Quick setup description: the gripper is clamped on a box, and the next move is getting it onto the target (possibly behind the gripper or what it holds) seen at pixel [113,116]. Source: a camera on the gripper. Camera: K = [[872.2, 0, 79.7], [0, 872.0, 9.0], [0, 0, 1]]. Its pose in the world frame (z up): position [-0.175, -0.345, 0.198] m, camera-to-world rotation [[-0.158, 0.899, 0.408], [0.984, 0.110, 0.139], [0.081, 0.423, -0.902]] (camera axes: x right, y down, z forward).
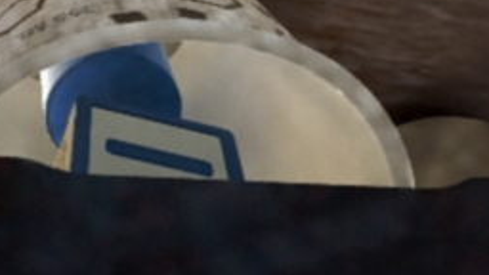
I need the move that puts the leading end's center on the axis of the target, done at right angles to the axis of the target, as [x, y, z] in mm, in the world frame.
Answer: [1.9, 0.2, 0.0]

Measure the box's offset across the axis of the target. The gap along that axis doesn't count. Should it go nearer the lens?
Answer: No

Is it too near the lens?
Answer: Yes

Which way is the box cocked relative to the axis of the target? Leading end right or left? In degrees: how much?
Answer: 6° right

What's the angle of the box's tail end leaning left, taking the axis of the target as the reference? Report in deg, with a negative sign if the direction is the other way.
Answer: 6

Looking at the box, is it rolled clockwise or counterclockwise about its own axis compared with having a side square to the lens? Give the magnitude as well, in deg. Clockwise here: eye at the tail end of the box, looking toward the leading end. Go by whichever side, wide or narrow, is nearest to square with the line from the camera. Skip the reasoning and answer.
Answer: 20° clockwise

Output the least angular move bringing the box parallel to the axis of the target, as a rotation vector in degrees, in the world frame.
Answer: [-6, -2, 0]
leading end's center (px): (130, 178)
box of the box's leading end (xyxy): [33, 90, 233, 258]
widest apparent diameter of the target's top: 139 px
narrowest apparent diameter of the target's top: 117 px
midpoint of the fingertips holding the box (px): (121, 217)
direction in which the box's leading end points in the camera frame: [0.02, -0.44, 0.90]
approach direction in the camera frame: [-0.08, -0.42, 0.90]
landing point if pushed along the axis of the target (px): (114, 108)
